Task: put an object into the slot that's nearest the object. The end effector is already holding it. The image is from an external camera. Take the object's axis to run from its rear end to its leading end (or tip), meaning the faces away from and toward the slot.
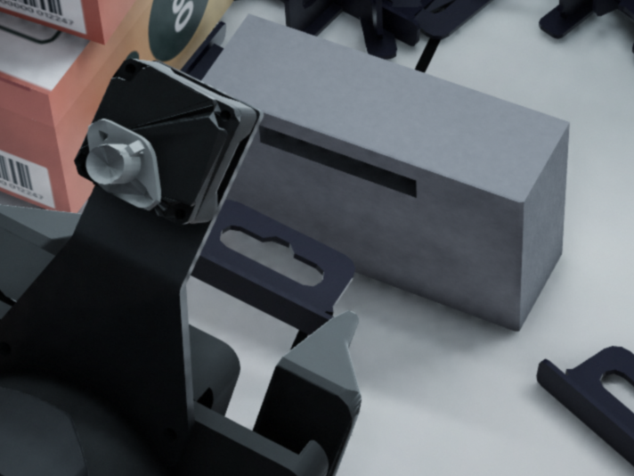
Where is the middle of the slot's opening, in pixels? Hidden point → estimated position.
(337,161)
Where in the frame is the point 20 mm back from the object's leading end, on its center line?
(254,280)
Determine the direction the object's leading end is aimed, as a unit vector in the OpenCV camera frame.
[0.45, -0.63, 0.63]
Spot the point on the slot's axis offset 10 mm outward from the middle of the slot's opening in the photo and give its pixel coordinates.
(320,187)
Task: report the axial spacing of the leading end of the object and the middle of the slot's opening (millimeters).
28.1 mm
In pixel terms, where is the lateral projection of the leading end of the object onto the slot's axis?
(288,236)
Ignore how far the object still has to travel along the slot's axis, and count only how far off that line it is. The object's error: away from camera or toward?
Toward the camera.
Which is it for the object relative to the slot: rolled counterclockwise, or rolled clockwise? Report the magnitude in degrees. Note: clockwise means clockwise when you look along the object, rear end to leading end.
Clockwise, 9.5 degrees
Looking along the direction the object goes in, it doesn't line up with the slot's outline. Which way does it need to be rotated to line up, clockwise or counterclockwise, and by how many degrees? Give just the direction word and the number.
counterclockwise 9.5
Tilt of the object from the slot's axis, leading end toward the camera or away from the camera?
Away
